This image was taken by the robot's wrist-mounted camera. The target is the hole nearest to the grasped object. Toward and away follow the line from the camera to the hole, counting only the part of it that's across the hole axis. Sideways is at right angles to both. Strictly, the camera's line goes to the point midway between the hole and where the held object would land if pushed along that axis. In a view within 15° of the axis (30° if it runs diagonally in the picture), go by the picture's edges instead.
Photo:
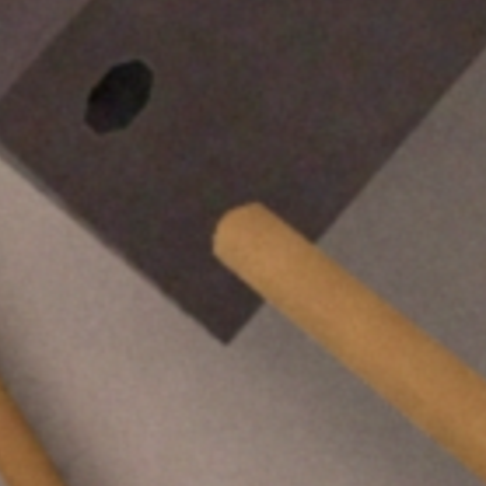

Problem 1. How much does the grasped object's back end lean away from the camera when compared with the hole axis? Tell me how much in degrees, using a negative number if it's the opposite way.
1

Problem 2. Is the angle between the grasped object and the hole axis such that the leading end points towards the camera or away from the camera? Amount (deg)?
towards, 1 degree
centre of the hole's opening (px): [119, 97]
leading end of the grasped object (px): [231, 224]
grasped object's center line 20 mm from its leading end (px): [439, 393]
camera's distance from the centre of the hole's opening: 17.8 cm
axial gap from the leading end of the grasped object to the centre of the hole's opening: 13.4 mm
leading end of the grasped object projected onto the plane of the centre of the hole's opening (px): [105, 123]
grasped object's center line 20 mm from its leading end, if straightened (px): [437, 391]
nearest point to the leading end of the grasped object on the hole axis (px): [246, 198]
